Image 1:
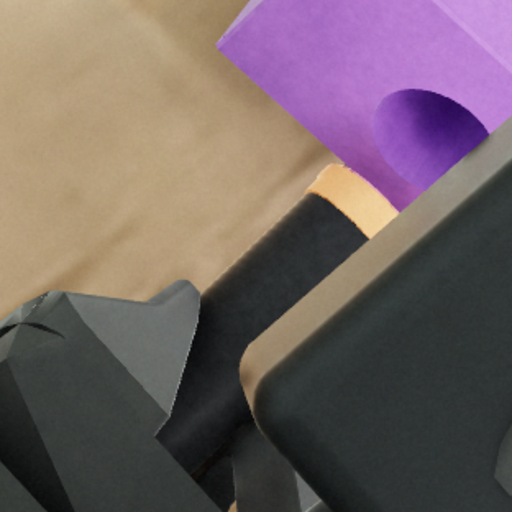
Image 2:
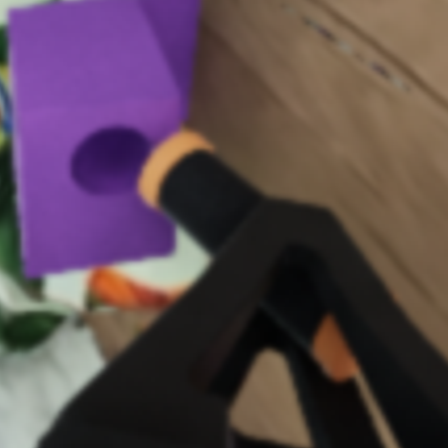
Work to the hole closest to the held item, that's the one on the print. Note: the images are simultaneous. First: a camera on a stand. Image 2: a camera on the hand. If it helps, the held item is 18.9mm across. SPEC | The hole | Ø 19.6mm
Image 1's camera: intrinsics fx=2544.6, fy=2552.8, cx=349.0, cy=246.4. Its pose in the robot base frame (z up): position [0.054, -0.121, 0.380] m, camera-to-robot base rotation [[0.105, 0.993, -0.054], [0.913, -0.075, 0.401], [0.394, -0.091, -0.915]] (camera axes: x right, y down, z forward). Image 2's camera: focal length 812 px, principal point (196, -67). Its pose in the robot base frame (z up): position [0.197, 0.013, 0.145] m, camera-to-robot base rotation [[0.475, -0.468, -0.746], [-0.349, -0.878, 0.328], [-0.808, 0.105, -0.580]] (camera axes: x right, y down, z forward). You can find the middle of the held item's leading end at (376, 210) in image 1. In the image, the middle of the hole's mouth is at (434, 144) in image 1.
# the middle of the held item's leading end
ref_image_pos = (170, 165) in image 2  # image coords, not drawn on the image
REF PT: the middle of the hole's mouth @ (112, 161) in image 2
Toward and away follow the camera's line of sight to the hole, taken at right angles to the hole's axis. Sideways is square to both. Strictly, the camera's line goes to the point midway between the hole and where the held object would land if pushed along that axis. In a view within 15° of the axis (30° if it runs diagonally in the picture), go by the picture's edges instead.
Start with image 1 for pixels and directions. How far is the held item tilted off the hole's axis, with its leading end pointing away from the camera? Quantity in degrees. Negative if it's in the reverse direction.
-26
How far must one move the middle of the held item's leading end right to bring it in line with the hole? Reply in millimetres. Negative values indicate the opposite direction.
1.7
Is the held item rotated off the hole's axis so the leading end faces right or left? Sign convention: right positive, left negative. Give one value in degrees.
12
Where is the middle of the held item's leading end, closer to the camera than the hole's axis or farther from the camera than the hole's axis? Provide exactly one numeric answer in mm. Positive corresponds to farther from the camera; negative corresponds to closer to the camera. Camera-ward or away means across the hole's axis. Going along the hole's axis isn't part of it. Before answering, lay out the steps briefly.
Image 1: leading end at (376, 210), hole at (434, 144)
Image 2: leading end at (170, 165), hole at (112, 161)
Let g be the gap along the axis, d the offset away from image 1's camera, and s the offset to the right in image 1
s ≈ -1.7 mm
In image 1 it looks 12.5 mm out along the axis: 0.74 g + 0.67 d = 12.5
In image 2 it looks 12.5 mm across the axis (right is positive): 1.0 d - 0.01 s = 12.5
Solving: g = 5.6 mm, d = 12.5 mm
=> 12.5
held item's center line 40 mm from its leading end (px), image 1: (176, 401)
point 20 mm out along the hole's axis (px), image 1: (374, 235)
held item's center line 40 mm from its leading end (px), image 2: (299, 279)
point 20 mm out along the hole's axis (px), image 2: (127, 218)
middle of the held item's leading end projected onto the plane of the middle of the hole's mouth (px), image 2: (164, 151)
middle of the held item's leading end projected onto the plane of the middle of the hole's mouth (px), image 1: (392, 185)
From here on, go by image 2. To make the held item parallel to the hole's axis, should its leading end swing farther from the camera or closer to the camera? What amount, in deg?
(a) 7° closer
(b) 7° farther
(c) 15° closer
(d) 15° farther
d
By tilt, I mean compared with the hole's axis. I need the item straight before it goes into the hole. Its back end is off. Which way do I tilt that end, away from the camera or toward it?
Toward the camera.
